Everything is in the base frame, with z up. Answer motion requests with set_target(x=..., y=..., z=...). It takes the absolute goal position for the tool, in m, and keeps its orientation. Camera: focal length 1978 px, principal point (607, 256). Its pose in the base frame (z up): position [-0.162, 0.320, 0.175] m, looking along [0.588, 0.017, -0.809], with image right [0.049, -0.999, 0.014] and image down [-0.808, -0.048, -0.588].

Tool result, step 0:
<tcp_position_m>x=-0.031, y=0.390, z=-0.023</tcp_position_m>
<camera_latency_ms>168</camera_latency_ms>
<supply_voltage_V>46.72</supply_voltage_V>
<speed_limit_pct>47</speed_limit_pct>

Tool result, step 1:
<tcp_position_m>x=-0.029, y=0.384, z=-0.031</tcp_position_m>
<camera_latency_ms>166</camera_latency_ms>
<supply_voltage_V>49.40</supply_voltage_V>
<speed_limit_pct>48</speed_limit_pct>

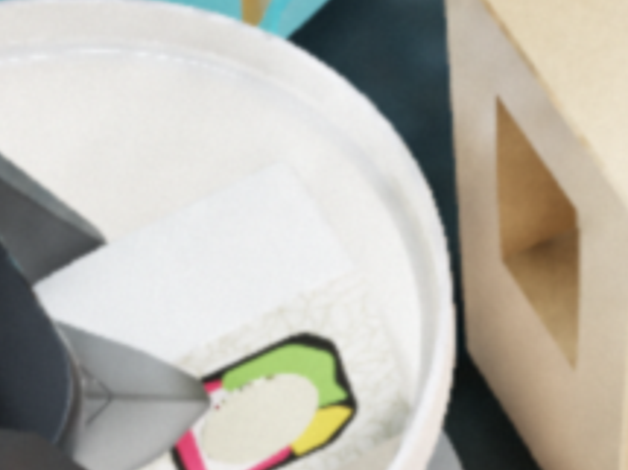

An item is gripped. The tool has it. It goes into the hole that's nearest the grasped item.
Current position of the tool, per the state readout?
x=-0.029, y=0.384, z=-0.031
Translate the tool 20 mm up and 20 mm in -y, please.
set_target(x=-0.029, y=0.364, z=-0.011)
